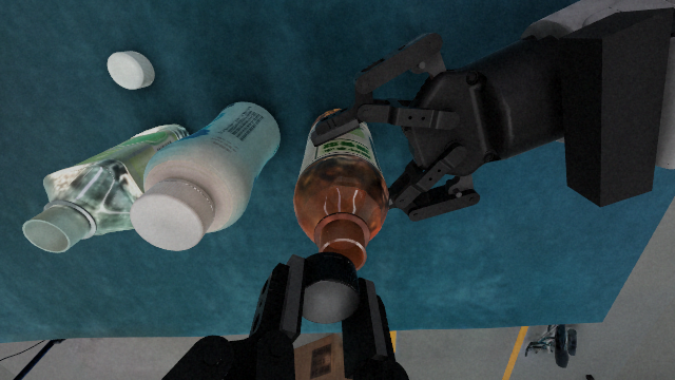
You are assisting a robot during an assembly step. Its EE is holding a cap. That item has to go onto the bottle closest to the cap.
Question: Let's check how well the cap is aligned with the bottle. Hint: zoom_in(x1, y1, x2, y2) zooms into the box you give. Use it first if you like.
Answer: zoom_in(250, 210, 400, 360)
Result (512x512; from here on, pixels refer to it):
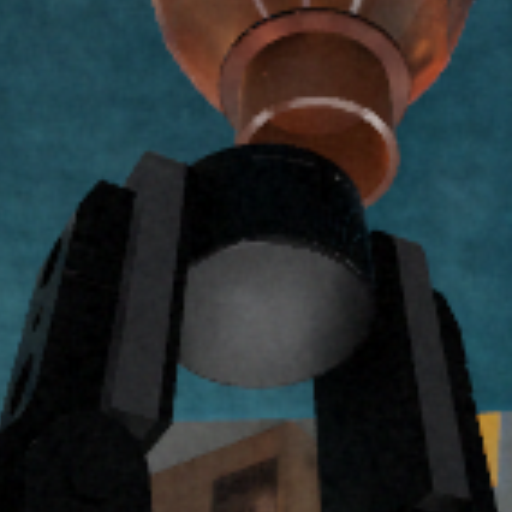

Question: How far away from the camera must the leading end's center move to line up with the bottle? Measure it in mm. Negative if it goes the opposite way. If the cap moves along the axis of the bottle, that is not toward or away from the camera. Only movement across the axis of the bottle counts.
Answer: -3.5

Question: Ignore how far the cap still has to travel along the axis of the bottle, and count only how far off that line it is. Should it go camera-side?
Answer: Yes.

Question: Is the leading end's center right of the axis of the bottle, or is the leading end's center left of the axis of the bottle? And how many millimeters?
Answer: left, 8.0 mm

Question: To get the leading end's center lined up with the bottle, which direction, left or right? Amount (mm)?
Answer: right, 8.0 mm

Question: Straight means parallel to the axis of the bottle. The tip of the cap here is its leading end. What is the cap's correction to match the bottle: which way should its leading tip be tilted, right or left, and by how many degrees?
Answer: Right, 4 degrees

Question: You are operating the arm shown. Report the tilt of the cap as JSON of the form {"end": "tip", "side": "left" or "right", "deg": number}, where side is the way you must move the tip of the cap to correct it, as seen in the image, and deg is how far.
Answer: {"end": "tip", "side": "right", "deg": 4}

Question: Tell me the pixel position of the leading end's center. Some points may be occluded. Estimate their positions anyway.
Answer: (261, 220)

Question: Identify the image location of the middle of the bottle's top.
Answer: (316, 161)

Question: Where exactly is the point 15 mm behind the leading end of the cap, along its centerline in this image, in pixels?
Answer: (264, 306)

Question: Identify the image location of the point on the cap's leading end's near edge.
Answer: (261, 141)

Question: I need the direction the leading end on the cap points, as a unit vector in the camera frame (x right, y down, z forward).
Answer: [-0.06, -0.48, 0.87]

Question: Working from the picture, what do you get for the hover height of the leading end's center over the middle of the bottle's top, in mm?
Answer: 8.5 mm

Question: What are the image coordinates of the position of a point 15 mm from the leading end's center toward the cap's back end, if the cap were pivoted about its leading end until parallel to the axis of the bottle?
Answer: (257, 307)

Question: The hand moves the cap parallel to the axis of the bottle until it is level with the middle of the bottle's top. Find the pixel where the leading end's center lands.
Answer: (263, 178)
